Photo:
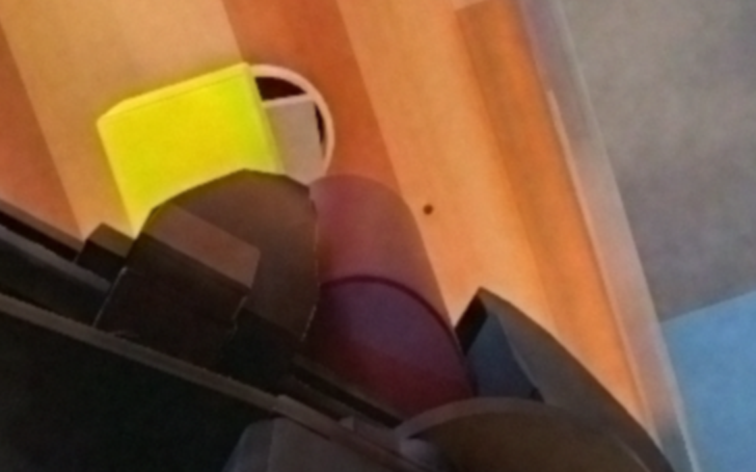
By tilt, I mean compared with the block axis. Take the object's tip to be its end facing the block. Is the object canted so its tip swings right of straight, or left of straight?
Right
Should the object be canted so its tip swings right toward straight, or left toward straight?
Left
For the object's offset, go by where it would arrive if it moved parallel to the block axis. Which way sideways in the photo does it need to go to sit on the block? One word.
left
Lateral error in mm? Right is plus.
22.4 mm
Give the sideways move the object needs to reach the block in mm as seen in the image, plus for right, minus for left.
-22.4 mm
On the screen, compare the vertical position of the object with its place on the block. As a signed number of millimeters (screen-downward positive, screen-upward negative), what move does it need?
+1.5 mm
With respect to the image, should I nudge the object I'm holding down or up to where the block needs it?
down
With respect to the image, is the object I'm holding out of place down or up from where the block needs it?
up
